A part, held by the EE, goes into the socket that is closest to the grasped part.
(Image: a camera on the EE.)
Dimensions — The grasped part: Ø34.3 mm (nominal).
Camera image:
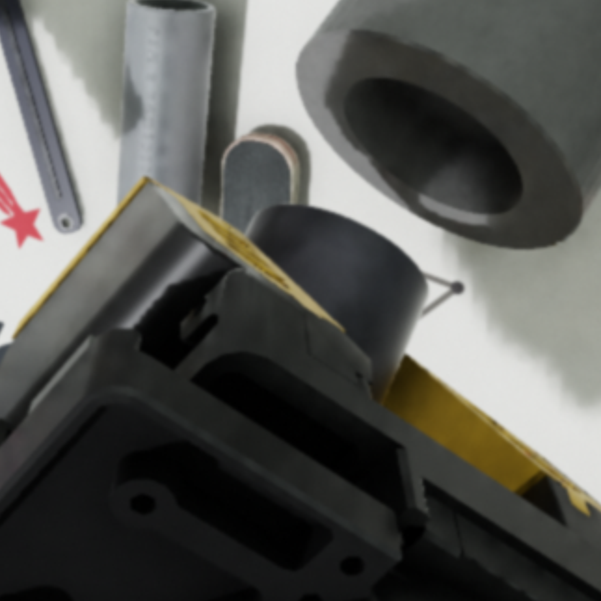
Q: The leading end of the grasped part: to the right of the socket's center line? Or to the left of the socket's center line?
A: Left

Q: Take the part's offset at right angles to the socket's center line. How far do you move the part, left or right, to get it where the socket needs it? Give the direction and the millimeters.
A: 2.4 mm right

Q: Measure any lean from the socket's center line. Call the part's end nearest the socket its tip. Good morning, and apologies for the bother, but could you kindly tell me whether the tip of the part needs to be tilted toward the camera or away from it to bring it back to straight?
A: Toward

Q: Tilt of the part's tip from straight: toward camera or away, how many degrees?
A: Away, 5°

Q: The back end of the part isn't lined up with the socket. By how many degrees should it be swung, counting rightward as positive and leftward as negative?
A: -8°

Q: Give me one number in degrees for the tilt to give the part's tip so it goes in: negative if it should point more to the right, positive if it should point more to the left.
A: -8°
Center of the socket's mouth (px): (430, 148)
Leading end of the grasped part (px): (339, 259)
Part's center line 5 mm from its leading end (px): (328, 282)
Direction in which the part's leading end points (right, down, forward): [0.42, -0.81, 0.40]
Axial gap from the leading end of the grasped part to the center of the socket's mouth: 28.4 mm
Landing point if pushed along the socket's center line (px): (419, 141)
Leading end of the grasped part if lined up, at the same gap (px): (350, 266)
